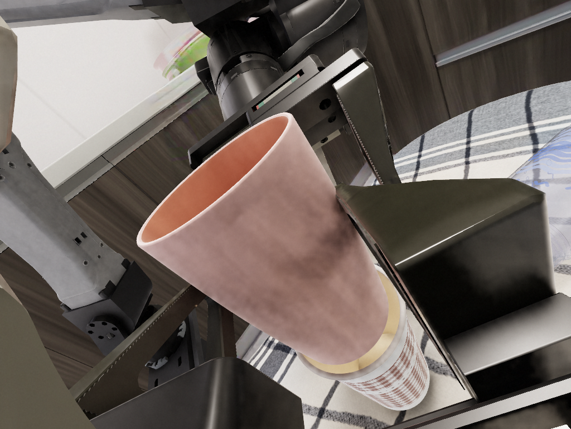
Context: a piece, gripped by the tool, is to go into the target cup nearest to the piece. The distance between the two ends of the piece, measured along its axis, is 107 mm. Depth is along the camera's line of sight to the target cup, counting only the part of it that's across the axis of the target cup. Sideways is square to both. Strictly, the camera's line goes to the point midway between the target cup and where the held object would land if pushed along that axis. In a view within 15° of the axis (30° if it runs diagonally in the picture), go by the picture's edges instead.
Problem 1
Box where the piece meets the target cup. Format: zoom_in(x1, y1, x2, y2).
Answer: zoom_in(120, 99, 450, 429)
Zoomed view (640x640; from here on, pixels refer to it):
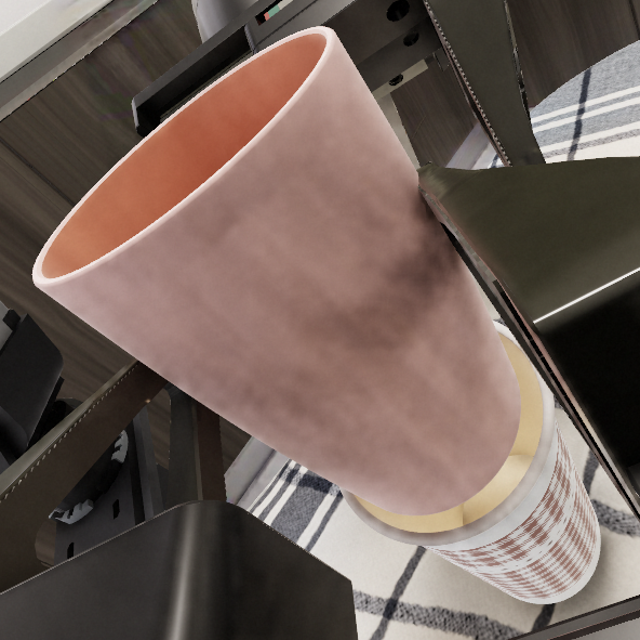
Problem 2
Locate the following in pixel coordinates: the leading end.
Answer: (424, 411)
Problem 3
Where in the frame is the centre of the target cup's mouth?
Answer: (427, 408)
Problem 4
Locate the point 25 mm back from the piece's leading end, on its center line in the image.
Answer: (383, 366)
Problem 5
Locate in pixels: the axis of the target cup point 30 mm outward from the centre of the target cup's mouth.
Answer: (380, 355)
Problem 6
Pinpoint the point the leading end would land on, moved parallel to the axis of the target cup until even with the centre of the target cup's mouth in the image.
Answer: (429, 417)
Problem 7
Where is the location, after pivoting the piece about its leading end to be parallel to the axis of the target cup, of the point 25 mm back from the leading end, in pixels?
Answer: (384, 366)
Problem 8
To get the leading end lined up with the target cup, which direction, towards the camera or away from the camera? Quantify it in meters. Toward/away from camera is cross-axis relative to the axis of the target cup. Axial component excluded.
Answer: away, 0.0029 m
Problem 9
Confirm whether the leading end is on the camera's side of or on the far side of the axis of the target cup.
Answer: camera's side
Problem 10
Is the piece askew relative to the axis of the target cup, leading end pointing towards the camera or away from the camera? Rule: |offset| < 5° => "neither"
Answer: neither
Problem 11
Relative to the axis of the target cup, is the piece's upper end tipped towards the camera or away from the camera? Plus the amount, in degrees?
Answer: 0°
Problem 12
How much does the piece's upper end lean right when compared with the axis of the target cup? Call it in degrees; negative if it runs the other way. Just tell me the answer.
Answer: 0
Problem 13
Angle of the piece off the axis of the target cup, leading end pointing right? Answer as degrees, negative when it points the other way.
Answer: 0
